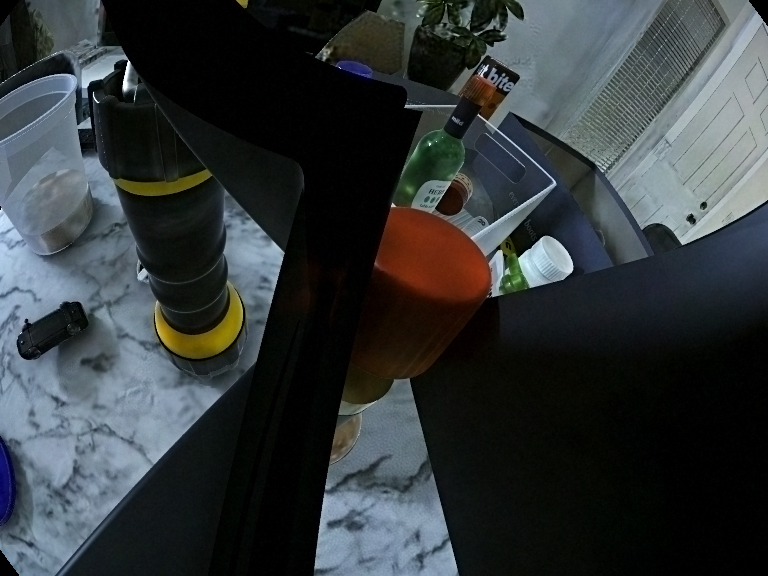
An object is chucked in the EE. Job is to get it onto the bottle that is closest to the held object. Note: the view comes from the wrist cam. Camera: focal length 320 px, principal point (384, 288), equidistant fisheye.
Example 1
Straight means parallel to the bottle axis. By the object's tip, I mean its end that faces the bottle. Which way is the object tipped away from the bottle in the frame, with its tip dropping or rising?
dropping

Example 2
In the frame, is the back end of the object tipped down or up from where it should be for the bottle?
up

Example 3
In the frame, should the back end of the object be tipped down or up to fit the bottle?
down

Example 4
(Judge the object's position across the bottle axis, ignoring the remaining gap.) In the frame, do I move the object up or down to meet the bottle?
down
